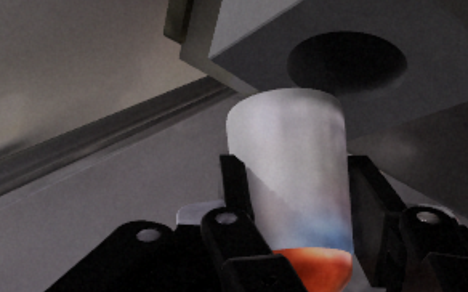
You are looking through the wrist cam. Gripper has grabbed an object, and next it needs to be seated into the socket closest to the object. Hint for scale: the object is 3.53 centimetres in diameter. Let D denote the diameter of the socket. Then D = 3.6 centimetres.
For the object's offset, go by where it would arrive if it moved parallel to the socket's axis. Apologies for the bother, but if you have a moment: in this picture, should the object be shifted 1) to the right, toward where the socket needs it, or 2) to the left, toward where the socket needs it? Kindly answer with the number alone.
1

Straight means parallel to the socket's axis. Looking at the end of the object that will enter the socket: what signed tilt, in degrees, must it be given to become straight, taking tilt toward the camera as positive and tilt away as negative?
-5°

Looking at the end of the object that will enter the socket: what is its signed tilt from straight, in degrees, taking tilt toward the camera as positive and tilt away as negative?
5°

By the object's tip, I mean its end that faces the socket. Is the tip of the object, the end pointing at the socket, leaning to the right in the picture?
No

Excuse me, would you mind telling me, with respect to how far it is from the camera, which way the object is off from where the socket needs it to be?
Too far from the camera

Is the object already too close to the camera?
No
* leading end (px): [283, 114]
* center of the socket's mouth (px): [344, 69]
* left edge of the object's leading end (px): [226, 119]
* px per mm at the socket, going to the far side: 2.0
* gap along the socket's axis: 18.1 mm
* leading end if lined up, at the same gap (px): [338, 118]
